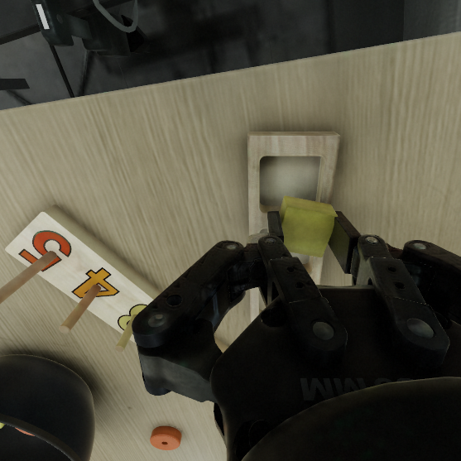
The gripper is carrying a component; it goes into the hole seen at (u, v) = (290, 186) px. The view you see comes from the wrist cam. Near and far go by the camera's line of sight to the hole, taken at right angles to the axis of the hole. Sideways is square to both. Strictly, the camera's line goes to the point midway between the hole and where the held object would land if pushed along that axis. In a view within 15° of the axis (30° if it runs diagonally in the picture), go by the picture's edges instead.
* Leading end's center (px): (301, 220)
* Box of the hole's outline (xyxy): [258, 155, 326, 213]
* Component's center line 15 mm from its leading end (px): (304, 231)
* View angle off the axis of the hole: 22°
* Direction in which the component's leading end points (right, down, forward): [0.03, -0.44, 0.90]
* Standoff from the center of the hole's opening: 3.0 mm
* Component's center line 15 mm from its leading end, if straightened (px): (304, 231)
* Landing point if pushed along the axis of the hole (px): (300, 218)
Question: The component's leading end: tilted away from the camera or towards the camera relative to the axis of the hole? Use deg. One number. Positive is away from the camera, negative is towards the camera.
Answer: 0
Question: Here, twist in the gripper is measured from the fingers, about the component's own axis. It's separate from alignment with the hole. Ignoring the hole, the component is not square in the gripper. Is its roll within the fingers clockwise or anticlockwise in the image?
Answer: Clockwise
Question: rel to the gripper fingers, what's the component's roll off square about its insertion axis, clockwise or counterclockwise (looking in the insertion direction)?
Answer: clockwise
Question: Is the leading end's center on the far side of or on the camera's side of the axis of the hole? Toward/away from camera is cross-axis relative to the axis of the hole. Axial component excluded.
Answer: Far side
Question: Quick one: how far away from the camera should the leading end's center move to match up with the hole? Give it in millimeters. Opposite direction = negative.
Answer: -24.0
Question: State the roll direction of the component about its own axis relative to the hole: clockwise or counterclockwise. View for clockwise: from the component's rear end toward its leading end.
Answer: Clockwise
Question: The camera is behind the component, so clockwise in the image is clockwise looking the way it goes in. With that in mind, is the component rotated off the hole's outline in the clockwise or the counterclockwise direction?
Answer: It's rotated off in the clockwise direction.
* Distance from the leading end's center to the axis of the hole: 24.1 mm
